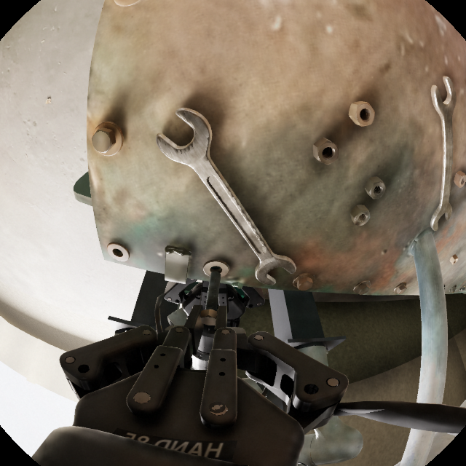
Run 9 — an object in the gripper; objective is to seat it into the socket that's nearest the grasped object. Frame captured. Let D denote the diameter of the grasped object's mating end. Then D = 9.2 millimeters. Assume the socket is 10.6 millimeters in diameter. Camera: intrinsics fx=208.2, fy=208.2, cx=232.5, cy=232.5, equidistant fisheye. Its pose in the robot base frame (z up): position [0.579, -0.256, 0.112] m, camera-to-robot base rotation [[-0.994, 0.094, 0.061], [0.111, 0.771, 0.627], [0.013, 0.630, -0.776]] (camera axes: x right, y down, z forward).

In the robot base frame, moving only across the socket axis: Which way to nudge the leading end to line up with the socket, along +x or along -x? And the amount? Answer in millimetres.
0.2 mm +x

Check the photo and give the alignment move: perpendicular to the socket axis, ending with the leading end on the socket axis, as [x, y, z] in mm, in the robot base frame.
[0.2, 1.5, 0.0]

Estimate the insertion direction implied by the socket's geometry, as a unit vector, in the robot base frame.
[0.00, 0.00, -1.00]

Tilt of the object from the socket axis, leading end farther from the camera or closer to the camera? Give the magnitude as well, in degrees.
0°

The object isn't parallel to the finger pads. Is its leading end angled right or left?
Right

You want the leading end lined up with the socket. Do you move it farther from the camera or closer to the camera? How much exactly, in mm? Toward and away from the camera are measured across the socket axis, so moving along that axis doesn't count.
1.5 mm farther

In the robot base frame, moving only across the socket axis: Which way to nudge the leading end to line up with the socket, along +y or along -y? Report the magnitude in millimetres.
1.5 mm +y

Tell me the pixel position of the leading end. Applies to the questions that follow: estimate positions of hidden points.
(215, 274)

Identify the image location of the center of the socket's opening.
(216, 270)

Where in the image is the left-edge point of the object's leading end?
(210, 273)

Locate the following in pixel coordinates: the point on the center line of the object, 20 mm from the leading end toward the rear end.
(213, 292)

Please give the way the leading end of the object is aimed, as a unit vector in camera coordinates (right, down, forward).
[0.05, -0.62, 0.78]

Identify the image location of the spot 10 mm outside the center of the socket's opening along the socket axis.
(215, 278)

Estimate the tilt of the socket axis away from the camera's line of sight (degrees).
49

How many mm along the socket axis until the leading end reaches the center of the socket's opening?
6.0 mm

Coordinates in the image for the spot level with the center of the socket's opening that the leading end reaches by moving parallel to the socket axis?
(216, 268)

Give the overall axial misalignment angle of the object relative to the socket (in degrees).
3
